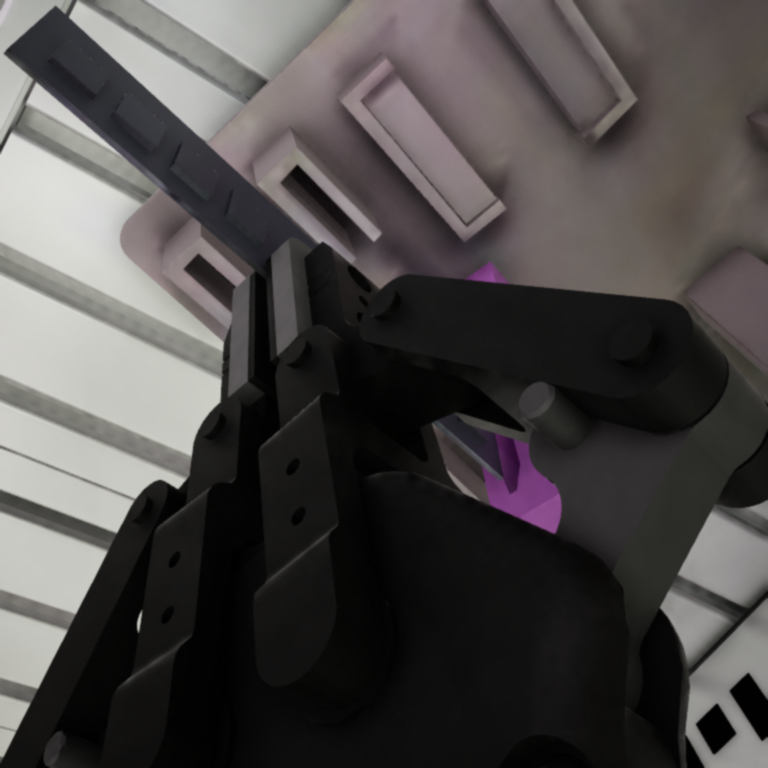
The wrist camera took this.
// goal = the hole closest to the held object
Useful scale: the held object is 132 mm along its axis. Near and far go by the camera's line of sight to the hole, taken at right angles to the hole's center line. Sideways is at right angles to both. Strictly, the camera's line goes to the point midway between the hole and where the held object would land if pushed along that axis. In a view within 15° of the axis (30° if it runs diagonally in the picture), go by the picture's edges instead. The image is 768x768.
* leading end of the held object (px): [493, 439]
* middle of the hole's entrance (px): [504, 447]
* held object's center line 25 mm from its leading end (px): [426, 379]
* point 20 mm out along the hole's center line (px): [456, 397]
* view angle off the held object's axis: 56.2°
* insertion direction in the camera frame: [0.63, 0.61, 0.48]
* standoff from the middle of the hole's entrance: 2.8 mm
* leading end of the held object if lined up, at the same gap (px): [498, 440]
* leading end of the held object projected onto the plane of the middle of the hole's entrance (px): [500, 446]
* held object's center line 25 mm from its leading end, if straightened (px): [432, 376]
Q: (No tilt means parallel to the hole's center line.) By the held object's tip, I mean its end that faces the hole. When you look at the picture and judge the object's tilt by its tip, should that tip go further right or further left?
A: The tip should go further left.
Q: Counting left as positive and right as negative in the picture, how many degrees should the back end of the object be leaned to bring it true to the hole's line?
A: -3.0°
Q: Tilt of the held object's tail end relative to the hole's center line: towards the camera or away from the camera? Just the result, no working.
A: away
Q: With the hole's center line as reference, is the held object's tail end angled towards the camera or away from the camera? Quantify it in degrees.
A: 2.5° away
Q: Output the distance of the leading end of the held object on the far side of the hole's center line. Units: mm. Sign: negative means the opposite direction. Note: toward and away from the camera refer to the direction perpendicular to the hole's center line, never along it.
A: 1.5
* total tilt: 3.9°
